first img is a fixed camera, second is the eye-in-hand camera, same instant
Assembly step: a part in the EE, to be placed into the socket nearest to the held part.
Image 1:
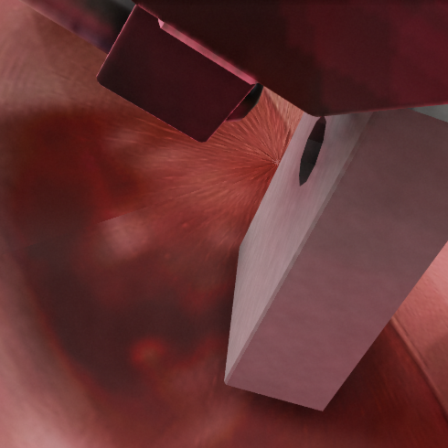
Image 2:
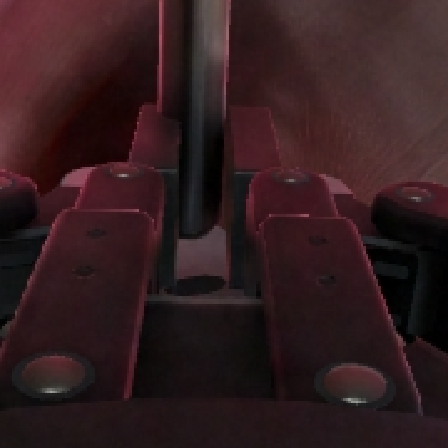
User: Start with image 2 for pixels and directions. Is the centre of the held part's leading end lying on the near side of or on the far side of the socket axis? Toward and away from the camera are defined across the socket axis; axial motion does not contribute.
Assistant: Near side
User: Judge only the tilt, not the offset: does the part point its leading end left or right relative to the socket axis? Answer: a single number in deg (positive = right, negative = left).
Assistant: -7.2
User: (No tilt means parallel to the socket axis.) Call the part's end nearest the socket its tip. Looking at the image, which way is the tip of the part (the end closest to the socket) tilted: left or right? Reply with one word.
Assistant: left
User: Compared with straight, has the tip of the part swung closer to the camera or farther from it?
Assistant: farther
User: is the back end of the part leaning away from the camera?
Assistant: no
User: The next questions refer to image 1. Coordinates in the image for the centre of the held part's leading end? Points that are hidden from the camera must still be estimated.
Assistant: [258, 102]
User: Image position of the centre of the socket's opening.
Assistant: [311, 150]
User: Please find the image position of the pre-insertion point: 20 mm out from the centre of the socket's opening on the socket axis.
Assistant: [212, 117]
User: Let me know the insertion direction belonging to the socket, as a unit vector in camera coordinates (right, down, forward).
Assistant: [0.94, 0.28, 0.16]
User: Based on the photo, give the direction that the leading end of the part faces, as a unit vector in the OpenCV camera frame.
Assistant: [0.85, 0.47, 0.24]
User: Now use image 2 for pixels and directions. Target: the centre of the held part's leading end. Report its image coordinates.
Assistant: [187, 236]
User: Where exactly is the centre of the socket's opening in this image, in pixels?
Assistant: [194, 285]
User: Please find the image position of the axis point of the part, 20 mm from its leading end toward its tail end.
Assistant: [190, 145]
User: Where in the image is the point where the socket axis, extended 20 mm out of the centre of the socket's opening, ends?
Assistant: [185, 197]
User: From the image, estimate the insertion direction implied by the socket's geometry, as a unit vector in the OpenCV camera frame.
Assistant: [0.10, 0.97, 0.21]
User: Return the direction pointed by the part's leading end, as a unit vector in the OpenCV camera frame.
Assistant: [-0.03, 0.92, 0.39]
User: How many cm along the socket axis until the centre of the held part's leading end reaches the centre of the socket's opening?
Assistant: 1.34 cm
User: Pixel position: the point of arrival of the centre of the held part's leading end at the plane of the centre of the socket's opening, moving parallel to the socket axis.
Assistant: [194, 297]
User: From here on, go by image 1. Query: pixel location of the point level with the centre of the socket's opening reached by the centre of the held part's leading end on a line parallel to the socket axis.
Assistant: [327, 125]
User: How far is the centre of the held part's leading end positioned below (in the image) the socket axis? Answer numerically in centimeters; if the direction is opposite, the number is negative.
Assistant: -0.53
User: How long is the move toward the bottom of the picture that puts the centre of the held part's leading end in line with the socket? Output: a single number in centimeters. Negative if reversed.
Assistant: 0.53
